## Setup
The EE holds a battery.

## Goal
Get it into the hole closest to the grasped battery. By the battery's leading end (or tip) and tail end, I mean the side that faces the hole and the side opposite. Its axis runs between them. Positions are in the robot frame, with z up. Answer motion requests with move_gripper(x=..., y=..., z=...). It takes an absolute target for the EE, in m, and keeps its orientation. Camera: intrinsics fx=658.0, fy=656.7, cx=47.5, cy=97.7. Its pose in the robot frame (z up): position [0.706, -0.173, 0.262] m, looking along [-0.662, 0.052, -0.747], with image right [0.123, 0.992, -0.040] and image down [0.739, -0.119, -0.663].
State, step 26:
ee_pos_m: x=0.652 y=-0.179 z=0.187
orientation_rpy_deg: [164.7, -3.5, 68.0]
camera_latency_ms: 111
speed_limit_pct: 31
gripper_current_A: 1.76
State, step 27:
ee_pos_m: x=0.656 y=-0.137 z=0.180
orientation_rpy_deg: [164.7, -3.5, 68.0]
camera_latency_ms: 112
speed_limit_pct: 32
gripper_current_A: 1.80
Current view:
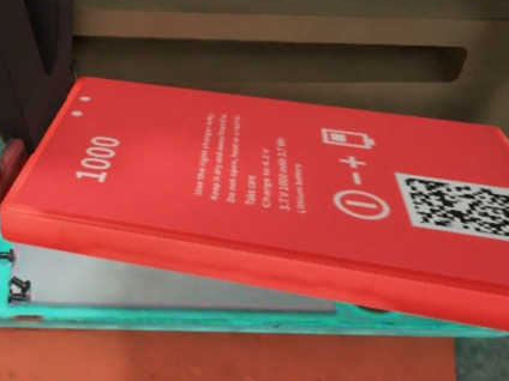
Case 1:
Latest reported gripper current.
1.80 A
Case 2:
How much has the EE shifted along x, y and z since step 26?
x=0.004 y=0.042 z=-0.007
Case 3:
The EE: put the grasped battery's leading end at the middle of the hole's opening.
move_gripper(x=0.646, y=-0.135, z=0.180)
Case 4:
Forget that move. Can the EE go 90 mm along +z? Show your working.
Now at x=0.656 y=-0.137 z=0.180
Move by x=0.000 y=0.000 z=0.090
x: 0.656 + 0.000 = 0.656
y: -0.137 + 0.000 = -0.137
z: 0.180 + 0.090 = 0.270
Answer: move_gripper(x=0.656, y=-0.137, z=0.270)
